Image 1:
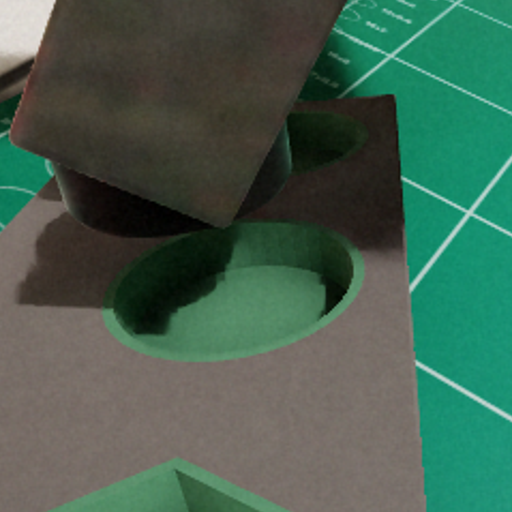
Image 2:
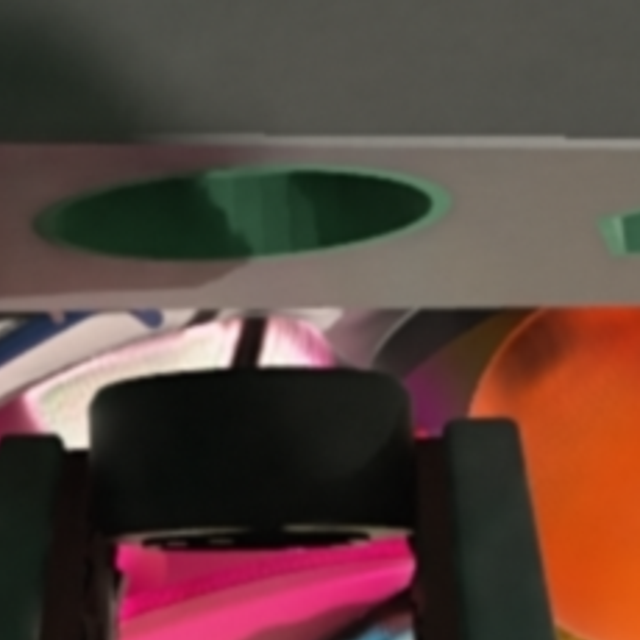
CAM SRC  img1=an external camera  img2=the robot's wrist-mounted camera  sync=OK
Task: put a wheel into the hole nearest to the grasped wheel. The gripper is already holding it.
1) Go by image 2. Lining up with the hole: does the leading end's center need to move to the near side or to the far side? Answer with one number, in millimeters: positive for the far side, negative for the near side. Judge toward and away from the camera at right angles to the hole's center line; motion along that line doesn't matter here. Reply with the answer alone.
-3.4
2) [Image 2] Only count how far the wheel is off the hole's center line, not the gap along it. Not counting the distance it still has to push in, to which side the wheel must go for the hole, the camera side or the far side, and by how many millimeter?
To the camera side, 3.4 mm.
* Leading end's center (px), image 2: (248, 388)
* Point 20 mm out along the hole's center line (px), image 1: (198, 114)
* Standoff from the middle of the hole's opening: 12.4 mm
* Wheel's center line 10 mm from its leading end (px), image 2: (254, 523)
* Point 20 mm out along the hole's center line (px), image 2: (256, 487)
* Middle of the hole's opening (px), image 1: (234, 278)
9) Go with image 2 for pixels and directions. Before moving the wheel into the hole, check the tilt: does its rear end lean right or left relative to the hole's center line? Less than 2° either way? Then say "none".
none
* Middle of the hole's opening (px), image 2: (239, 218)
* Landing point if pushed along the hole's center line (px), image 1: (206, 283)
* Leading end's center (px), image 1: (182, 188)
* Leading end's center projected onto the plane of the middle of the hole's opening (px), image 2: (238, 228)
